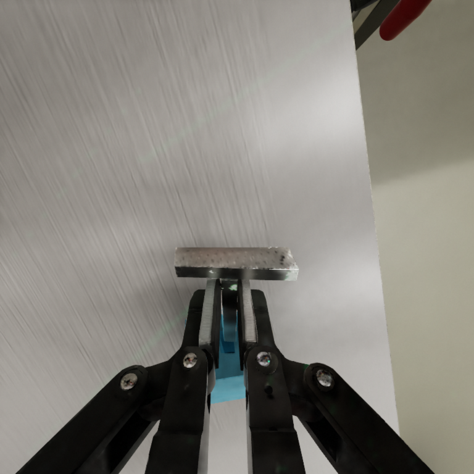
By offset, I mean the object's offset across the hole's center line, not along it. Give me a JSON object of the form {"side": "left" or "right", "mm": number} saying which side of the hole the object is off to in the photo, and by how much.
{"side": "right", "mm": 3}

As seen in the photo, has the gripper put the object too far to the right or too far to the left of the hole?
It has put it too far to the right.

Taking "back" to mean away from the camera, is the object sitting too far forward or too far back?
too far back

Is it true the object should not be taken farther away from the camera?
Yes

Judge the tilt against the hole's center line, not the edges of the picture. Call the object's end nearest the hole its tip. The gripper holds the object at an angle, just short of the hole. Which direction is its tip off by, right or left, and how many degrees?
Left, 6 degrees
